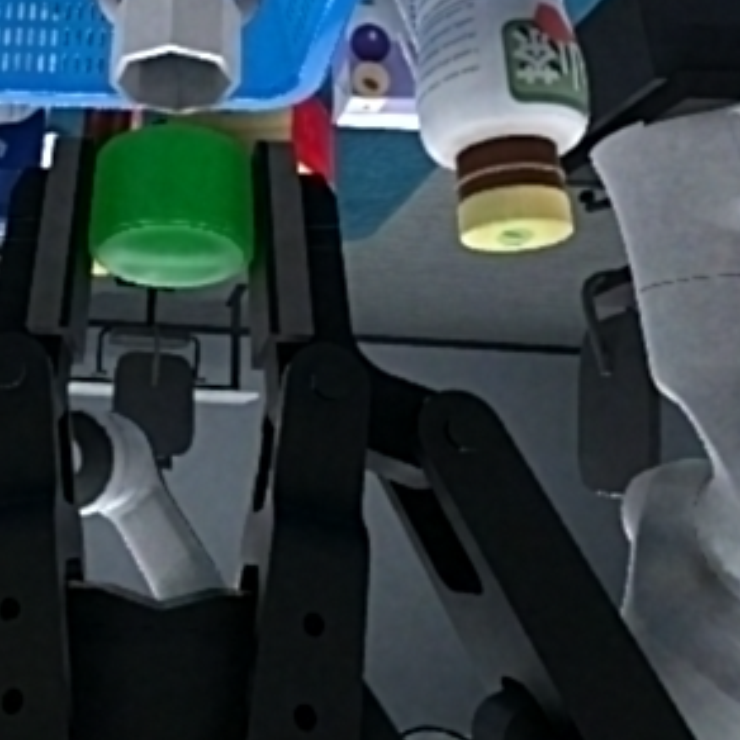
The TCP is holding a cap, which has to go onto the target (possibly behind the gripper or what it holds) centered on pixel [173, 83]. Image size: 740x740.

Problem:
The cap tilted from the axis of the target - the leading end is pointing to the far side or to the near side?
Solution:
Far side
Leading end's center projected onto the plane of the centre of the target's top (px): (176, 102)
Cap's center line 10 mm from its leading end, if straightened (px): (170, 218)
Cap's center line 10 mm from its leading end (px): (171, 215)

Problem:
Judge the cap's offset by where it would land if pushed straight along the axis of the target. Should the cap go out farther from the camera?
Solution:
No

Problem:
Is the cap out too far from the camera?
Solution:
Yes
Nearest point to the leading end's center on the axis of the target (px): (170, 154)
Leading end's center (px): (173, 170)
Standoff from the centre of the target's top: 15.0 mm
